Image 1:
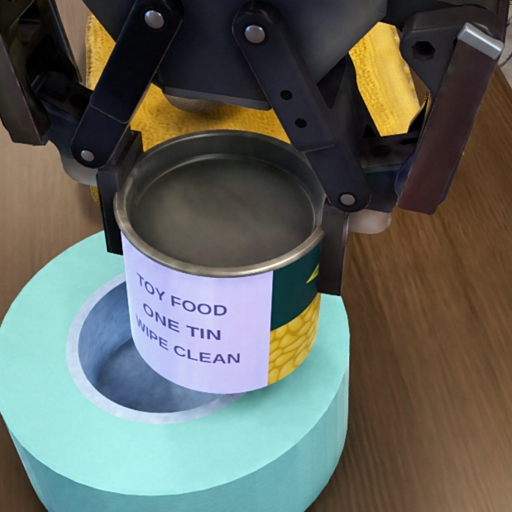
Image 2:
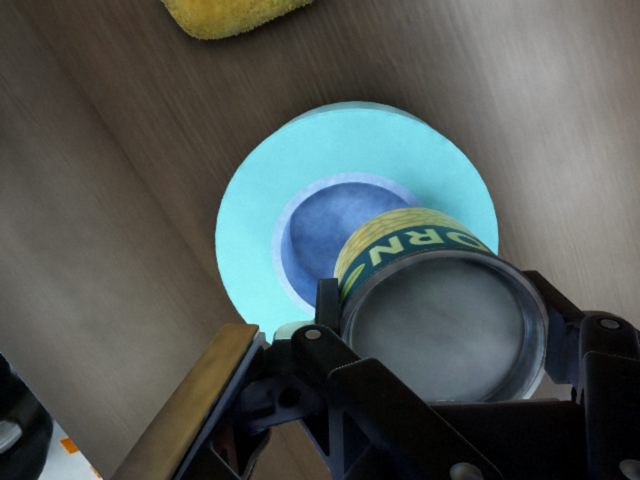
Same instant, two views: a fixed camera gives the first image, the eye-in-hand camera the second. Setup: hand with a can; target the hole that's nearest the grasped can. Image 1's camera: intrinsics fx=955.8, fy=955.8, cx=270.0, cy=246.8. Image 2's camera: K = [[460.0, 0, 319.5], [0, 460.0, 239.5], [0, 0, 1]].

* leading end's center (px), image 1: [224, 319]
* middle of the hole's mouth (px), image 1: [171, 335]
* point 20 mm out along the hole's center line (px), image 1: [164, 299]
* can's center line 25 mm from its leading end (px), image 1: [224, 268]
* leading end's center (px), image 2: [409, 280]
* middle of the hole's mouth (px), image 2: [353, 254]
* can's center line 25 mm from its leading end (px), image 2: [421, 307]
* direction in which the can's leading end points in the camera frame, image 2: [0.01, -0.30, 0.95]
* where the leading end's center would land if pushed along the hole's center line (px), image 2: [404, 262]
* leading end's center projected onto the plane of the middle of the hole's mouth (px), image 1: [229, 355]

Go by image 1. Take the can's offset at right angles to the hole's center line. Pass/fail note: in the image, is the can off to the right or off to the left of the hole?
Off to the right

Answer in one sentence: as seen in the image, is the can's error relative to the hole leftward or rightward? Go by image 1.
Its error is rightward.

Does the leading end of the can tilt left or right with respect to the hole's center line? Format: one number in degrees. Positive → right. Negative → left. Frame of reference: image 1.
-5

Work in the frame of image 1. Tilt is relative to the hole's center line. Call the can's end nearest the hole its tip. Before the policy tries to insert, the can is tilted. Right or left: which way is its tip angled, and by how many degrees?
Left, 5 degrees

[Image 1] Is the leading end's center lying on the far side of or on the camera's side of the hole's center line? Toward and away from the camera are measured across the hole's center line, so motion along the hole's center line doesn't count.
camera's side

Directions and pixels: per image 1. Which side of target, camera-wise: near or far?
Near.

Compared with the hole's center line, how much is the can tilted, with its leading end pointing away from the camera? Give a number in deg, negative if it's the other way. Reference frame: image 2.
2

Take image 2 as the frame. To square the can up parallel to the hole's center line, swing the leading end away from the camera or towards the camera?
towards
